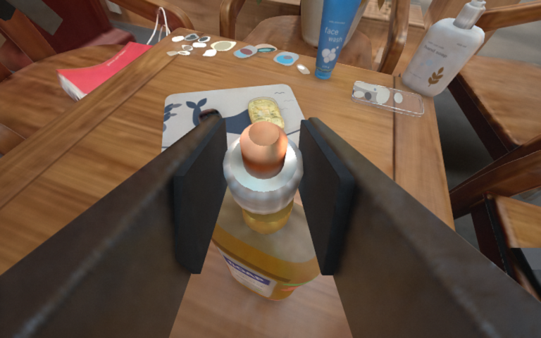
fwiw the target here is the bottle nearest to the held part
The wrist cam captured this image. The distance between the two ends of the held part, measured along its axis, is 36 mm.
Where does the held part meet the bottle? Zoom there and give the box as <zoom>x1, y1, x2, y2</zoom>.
<zoom>150, 80, 350, 280</zoom>
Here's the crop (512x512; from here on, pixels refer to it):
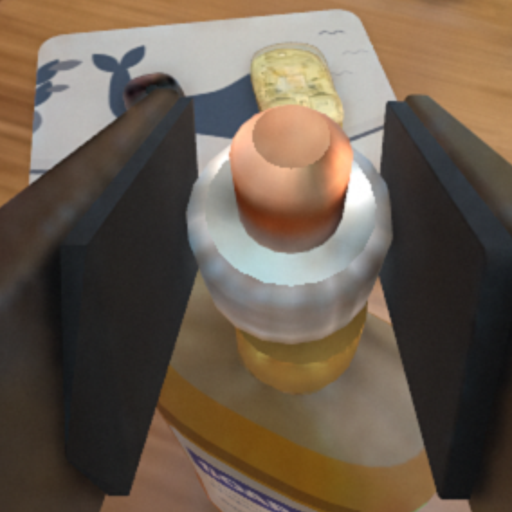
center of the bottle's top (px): (300, 298)
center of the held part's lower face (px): (290, 257)
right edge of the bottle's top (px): (368, 302)
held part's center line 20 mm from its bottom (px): (290, 202)
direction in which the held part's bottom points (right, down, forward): [-0.03, 0.45, 0.89]
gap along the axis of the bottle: 7.1 mm
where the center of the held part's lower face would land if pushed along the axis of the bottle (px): (289, 277)
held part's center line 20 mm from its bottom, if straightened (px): (293, 186)
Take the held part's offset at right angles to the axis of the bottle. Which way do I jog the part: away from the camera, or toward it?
toward
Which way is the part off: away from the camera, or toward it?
away
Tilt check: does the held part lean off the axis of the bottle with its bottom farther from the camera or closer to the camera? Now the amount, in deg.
8° farther
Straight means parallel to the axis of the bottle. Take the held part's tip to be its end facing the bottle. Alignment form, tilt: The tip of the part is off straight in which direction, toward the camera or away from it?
The tip is off straight by 8° away from the camera.
